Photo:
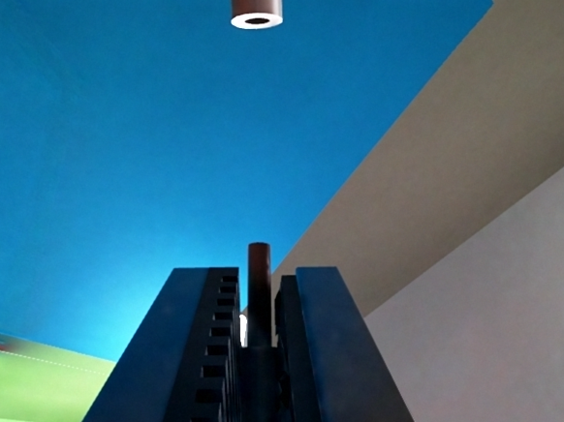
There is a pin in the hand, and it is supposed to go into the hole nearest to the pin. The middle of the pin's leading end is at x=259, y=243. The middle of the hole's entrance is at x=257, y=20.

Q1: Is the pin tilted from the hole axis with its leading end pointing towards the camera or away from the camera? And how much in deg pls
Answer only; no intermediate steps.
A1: away, 22 degrees
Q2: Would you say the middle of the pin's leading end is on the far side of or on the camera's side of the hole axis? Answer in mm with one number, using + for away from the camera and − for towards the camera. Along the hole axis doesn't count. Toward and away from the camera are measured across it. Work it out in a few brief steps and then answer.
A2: Leading end at x=259, y=243, hole at x=257, y=20
Gap along the axis ≈ 27.4 mm
Pushed straight in, it lands at x=257, y=12
Its miss has a component of 7.2 px towards the camera
Scale that way ≈ 2.75 px/mm
Offset = 7.2 / 2.75 = 2.6 mm
Answer: -2.6
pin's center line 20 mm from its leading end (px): x=259, y=386
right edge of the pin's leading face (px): x=270, y=243
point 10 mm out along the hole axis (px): x=257, y=107
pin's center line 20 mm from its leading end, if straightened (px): x=260, y=378
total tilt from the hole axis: 22 degrees
